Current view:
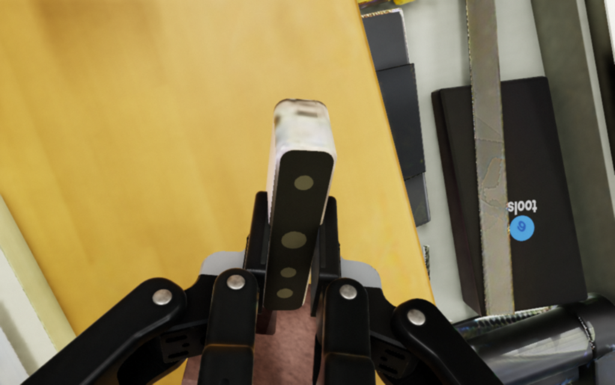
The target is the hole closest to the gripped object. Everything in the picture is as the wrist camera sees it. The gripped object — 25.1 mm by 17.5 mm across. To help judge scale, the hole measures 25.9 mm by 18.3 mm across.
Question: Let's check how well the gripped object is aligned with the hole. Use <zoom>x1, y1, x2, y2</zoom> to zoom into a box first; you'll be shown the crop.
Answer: <zoom>120, 10, 480, 370</zoom>
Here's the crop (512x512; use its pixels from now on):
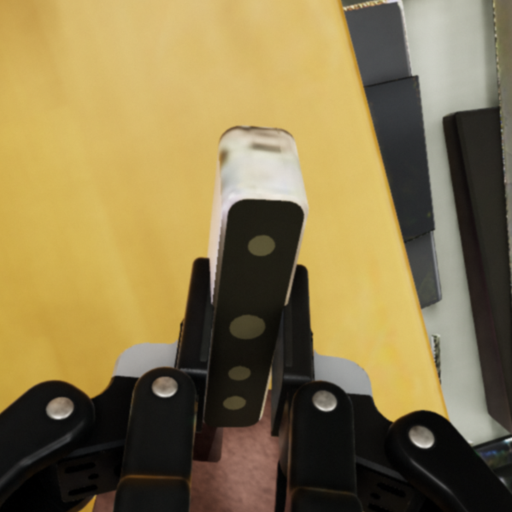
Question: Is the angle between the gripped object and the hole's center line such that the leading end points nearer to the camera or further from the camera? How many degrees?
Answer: 9° further
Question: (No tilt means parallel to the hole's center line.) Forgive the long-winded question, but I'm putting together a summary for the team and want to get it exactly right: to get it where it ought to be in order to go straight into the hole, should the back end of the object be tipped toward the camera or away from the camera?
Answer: Away
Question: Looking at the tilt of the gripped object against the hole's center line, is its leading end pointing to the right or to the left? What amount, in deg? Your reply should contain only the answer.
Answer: 5° right
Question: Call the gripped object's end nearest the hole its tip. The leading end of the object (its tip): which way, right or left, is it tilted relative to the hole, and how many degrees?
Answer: Right, 5°
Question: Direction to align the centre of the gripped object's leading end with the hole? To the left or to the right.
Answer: Left
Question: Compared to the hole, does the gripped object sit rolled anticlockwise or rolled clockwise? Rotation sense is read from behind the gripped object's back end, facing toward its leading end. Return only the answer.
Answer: Anticlockwise
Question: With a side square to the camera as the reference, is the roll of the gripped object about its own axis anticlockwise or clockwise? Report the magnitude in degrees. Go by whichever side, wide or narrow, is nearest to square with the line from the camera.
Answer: 10° anticlockwise
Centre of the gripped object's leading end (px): (227, 392)
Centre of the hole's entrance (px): (193, 424)
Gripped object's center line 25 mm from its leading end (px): (236, 336)
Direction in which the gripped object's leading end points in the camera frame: [-0.13, 0.73, 0.67]
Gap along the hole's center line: 17 mm
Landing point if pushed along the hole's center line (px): (216, 430)
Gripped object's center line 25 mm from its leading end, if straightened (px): (246, 327)
